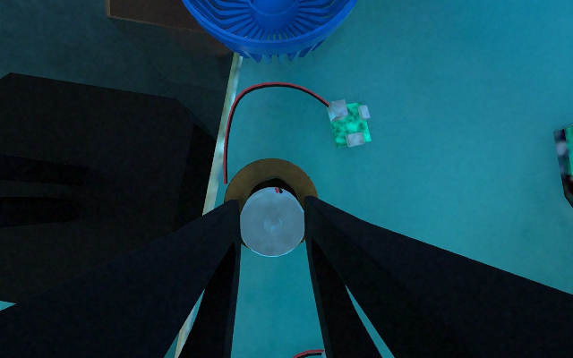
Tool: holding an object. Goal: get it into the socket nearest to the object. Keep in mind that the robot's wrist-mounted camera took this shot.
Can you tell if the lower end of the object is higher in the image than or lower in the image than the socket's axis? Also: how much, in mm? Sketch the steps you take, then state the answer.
Leading end at (272, 216), socket at (271, 205)
Gap along the axis ≈ 3.4 mm
Pushed straight in, it lands at (272, 216)
Its miss has a component of 10.6 px toward the bottom of the picture
Scale that way ≈ 2.41 px/mm
Offset = 10.6 / 2.41 = 4.4 mm
=> Lower, 4.4 mm
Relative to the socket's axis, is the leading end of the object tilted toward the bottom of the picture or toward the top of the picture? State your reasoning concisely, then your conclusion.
Leading end at (272, 216)
20 mm back along its center line: (273, 232)
If it were straight, that would be at (268, 221)
The difference has a component of 11.5 px toward the bottom of the picture
At about 3.2 px/mm, that's 11.5 / 3.2 = 3.6 mm
Its tail end leans asin(3.6 / 20) = 10° that way, so its leading end points toward the top of the picture
=> Up
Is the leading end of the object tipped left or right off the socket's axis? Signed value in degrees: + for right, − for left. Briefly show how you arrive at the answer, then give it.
Leading end at (272, 216)
20 mm back along its center line: (273, 232)
If it were straight, that would be at (268, 221)
The difference has a component of 5.3 px right
At about 3.16 px/mm, that's 5.3 / 3.16 = 1.7 mm
Its tail end leans asin(1.7 / 20) = 5° that way, so its leading end points left
=> -5
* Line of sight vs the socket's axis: 4 degrees
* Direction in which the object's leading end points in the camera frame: [-0.08, -0.09, 0.99]
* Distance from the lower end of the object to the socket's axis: 4.5 mm
